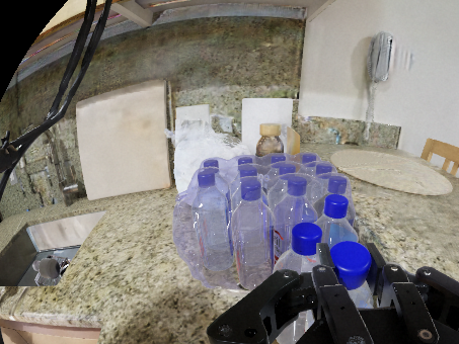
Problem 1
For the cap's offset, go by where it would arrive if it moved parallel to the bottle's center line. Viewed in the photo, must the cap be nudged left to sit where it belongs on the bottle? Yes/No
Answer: No
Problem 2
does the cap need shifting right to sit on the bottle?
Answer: yes
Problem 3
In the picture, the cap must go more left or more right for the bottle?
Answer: More right
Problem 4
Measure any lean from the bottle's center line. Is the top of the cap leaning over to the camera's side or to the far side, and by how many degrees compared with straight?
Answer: To the camera's side, 11.2 degrees.
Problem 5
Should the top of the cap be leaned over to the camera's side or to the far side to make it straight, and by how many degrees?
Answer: To the far side, 11.2 degrees.
